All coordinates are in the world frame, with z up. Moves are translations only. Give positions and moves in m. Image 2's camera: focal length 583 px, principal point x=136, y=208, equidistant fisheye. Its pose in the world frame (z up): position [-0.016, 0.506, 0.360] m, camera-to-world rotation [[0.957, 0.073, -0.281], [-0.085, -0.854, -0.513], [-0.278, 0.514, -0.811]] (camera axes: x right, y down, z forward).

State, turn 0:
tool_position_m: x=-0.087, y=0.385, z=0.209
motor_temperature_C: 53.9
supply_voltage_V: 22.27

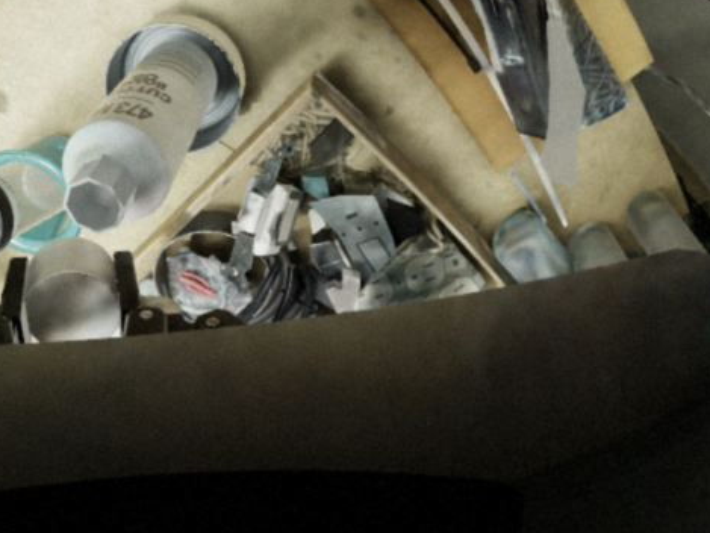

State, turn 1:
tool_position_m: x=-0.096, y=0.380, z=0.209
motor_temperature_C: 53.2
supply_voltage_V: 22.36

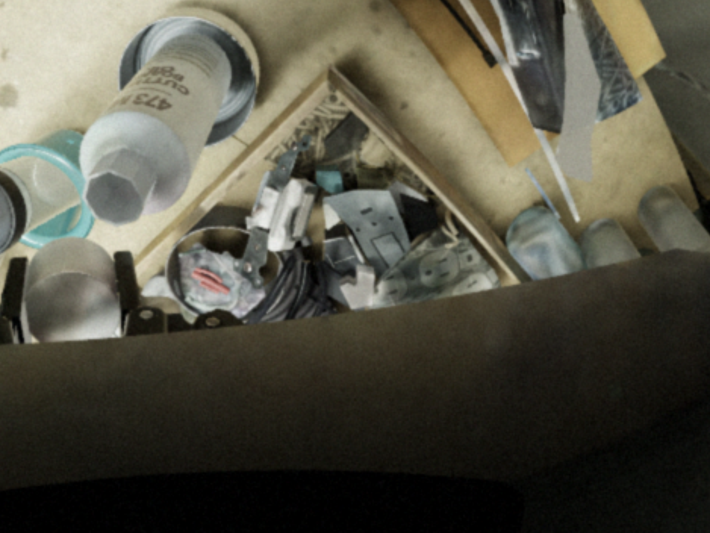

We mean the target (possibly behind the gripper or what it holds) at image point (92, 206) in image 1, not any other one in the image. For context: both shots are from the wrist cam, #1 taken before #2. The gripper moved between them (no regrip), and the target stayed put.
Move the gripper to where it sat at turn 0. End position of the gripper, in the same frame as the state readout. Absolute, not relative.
x=-0.087, y=0.385, z=0.209
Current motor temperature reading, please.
53.2 C
